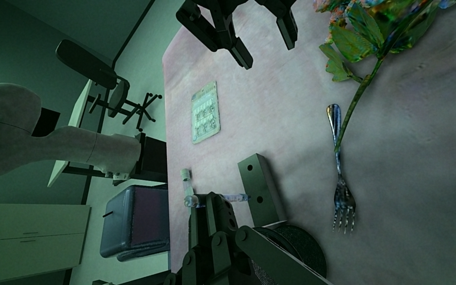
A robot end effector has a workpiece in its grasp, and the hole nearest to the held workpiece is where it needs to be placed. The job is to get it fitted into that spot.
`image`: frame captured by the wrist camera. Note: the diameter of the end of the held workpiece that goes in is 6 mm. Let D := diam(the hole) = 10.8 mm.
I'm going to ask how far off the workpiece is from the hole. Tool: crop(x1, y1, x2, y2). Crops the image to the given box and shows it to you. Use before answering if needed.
crop(200, 130, 300, 230)
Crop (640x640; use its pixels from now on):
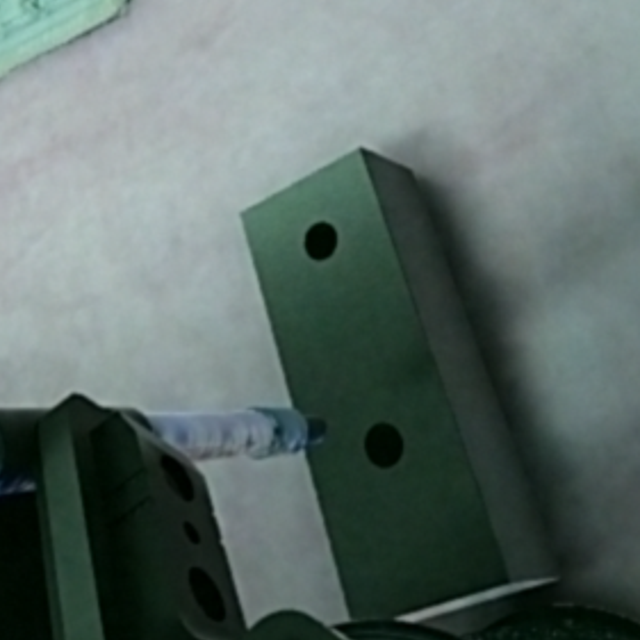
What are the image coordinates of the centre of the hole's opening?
[383, 445]
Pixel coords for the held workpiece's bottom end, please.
[316, 428]
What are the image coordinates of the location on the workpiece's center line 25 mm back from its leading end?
[276, 431]
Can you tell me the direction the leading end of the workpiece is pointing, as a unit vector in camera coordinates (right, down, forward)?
[0.44, 0.25, 0.86]
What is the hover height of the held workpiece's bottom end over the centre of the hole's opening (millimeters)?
29.8
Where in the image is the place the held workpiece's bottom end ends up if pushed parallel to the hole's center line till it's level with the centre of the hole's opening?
[381, 434]
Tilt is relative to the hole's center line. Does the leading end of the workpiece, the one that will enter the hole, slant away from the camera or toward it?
away
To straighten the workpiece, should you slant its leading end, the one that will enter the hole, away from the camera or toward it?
toward
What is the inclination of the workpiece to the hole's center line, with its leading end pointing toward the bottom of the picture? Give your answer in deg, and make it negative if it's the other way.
-3
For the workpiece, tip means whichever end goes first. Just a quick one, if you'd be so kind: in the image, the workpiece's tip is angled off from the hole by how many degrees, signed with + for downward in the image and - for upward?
-3°
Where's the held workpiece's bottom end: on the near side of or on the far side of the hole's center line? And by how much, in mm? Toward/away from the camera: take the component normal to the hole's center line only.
0.6 mm to the far side
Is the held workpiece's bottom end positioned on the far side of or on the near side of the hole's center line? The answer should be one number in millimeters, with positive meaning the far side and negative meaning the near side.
0.6
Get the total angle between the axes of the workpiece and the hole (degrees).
14
